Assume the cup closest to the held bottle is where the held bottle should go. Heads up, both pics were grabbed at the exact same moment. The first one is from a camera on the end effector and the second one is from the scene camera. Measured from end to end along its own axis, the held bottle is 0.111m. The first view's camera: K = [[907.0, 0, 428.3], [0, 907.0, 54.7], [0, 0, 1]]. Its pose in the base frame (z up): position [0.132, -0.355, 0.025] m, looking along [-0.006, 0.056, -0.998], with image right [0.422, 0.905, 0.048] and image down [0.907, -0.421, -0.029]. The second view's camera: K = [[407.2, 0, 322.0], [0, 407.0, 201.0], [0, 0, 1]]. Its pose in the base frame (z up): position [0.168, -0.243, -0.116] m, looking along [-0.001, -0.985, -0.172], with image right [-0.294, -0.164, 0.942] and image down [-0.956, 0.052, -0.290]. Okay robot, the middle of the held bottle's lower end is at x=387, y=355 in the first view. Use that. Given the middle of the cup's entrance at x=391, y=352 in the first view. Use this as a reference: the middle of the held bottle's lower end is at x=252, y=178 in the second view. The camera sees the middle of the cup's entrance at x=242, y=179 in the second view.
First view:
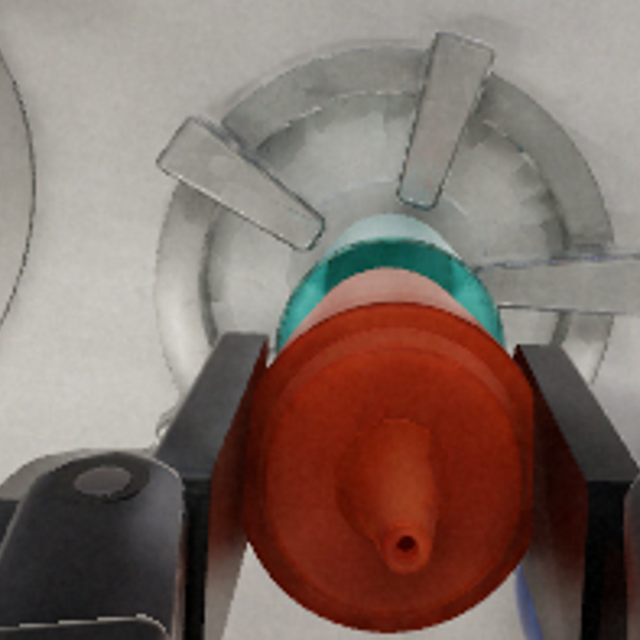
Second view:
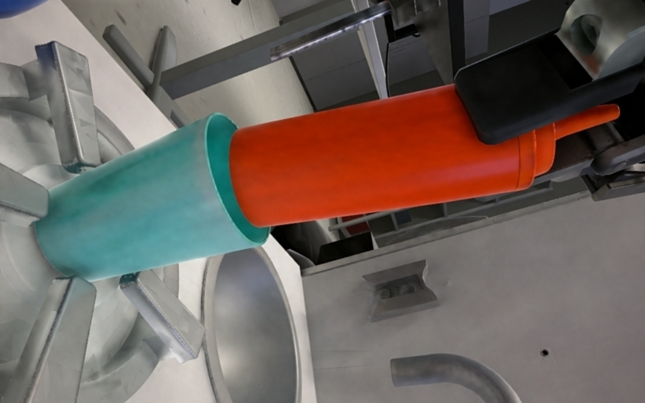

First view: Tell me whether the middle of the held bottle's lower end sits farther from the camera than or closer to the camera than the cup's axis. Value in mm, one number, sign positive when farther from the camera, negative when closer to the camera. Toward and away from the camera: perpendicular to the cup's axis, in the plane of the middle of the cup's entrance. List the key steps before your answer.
The first view: leading end at x=387, y=355, cup at x=391, y=352
The second view: leading end at x=252, y=178, cup at x=242, y=179
Let g be the gap along the axis, d the offset away from the first view's camera, and s the offset to the right in the first view
s ≈ -0.7 mm
In the first view it looks 0.5 mm out along the axis: 0.28 g + 0.96 d + 0.01 s = 0.5
In the second view it looks 3.3 mm out along the axis: 0.94 g + 0.17 d - 0.29 s = 3.3
Solving: g = 3.4 mm, d = -0.5 mm
So: -0.5

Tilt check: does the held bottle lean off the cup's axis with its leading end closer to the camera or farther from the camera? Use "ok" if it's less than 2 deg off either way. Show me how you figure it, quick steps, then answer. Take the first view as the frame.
If it were straight, the held bottle would be seen about 17° from end-on
It's seen about 8° from end-on
Its rear end leans 17 - 8 = 9° closer to the camera, so its leading end points farther from the camera
So: Farther

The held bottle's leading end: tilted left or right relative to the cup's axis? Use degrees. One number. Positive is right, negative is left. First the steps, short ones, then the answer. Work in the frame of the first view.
Leading end at x=387, y=355
50 mm back along its center line: x=389, y=403
If it were straight, that would be at x=388, y=457
The difference has a component of 1.5 px right
At about 6.78 px/mm, that's 1.5 / 6.78 = 0.2 mm
Its rear end leans asin(0.2 / 50) = 0° that way
So: 0
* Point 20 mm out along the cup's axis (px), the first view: x=391, y=385
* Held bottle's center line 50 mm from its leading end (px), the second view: x=397, y=152
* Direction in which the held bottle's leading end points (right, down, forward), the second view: [-0.96, 0.15, 0.24]
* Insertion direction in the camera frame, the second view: [-0.94, 0.29, 0.17]
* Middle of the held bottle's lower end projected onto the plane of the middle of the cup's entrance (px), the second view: x=243, y=181
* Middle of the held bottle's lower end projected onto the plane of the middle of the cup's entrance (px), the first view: x=387, y=350
